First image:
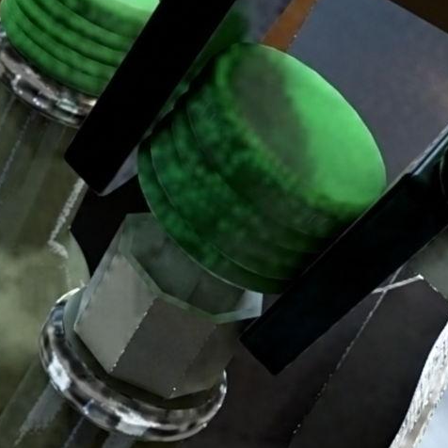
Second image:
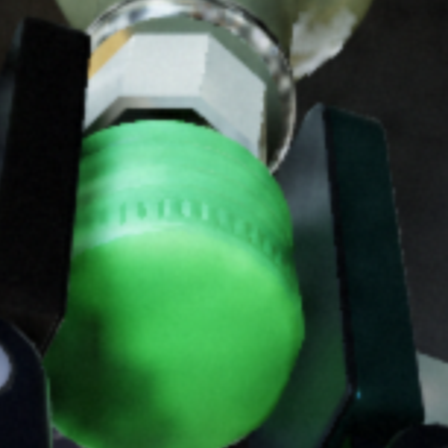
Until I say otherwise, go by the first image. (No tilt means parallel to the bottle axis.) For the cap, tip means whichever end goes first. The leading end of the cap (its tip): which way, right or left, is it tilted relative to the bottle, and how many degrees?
Left, 8.8°

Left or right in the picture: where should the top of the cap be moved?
Left

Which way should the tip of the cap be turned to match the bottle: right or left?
Right

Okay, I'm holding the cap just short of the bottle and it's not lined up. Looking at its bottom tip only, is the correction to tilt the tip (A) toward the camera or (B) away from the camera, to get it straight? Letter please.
A

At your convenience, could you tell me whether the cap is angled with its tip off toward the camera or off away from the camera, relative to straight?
Away
